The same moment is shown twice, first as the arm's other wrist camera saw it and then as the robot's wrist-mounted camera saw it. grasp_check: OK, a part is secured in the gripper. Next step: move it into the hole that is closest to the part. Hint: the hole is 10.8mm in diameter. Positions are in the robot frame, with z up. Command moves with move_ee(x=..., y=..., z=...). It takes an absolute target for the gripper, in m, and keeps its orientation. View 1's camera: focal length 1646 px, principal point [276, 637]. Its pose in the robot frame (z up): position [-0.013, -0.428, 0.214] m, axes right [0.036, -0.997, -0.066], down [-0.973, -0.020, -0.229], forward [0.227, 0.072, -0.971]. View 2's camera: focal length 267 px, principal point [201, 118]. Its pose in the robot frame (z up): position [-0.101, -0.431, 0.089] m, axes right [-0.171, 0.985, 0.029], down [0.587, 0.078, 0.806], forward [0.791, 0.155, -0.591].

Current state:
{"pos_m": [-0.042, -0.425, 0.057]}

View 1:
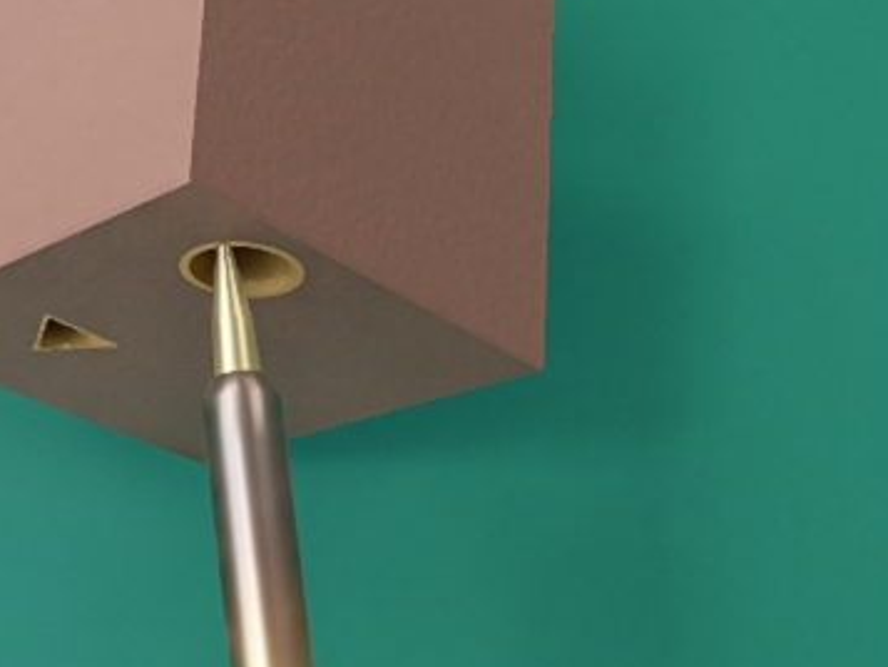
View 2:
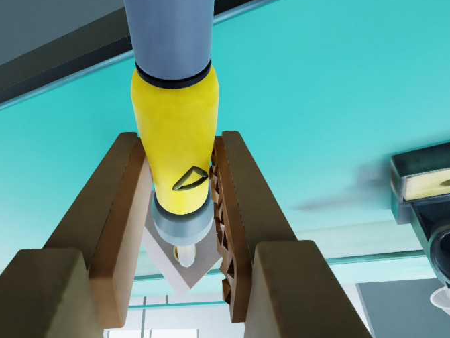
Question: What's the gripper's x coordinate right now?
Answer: -0.042
